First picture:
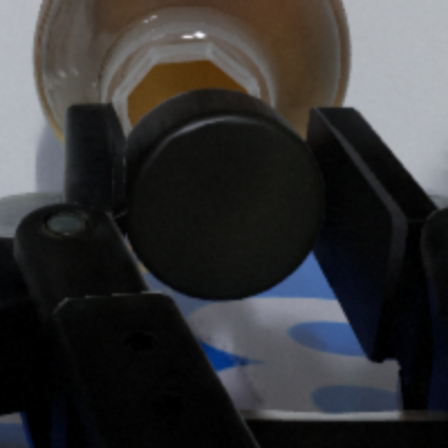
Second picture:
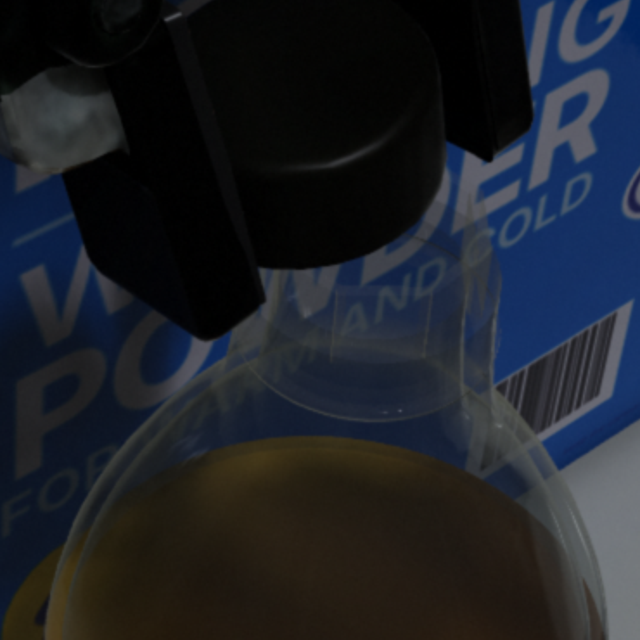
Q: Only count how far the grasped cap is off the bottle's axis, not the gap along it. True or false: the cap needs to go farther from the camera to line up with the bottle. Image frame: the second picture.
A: False
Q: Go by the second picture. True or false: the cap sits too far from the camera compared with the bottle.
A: True
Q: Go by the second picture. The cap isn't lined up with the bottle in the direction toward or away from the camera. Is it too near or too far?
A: Too far
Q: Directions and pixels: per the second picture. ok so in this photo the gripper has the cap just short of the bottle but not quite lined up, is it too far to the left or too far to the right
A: too far to the left
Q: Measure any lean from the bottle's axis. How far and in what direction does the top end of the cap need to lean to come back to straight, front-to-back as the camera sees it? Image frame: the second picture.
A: 6° away from the camera
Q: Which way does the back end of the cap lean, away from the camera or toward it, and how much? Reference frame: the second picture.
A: Toward the camera, 6 degrees.
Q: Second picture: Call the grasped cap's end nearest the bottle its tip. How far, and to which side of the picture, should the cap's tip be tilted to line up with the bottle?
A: 8° to the left
